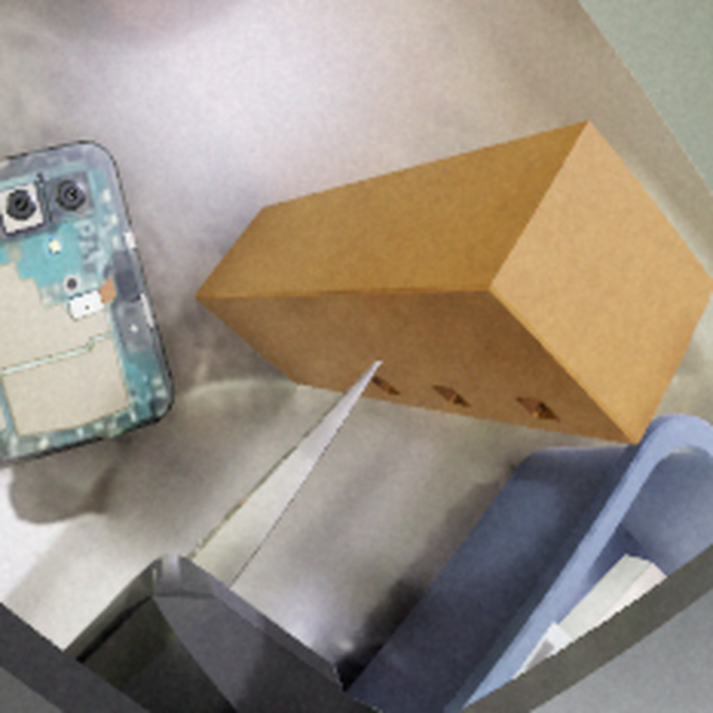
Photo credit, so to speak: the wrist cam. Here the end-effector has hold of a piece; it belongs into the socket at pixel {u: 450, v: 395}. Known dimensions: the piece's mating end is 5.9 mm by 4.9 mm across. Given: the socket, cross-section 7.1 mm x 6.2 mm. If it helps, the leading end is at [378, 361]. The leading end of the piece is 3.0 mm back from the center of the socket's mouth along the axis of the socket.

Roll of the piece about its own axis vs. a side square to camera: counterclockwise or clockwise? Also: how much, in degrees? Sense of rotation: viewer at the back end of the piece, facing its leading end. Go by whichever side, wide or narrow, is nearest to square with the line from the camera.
Can't tell exactly from this view: probably between 37.0° clockwise and 8.0° counterclockwise. A closer look or another angle would help.
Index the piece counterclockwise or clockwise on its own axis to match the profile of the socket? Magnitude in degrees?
Can't tell exactly from this view: probably between 57.0° clockwise and 12.0° clockwise. A closer look or another angle would help.
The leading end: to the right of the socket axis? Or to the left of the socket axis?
left
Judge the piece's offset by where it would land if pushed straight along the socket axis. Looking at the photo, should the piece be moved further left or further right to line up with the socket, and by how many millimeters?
Further right, 14.9 mm
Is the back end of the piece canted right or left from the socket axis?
left
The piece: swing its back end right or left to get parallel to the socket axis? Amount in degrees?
right, 3.2°
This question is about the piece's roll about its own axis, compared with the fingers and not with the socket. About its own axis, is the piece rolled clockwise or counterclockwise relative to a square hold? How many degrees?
Unclear from this view: probably between 11.0° clockwise and 34.0° counterclockwise. I'd look again from closer, or from another side.
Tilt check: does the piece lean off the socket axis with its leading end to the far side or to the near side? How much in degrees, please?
near side, 0.2°
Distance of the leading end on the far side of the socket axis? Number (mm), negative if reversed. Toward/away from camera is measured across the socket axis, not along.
-2.8
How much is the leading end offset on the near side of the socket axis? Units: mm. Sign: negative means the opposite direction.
2.8
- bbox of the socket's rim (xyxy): [429, 384, 472, 407]
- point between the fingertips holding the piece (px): [155, 627]
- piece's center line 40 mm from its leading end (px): [240, 533]
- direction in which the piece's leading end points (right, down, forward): [0.63, -0.73, 0.26]
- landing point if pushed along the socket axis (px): [387, 348]
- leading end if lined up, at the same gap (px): [442, 408]
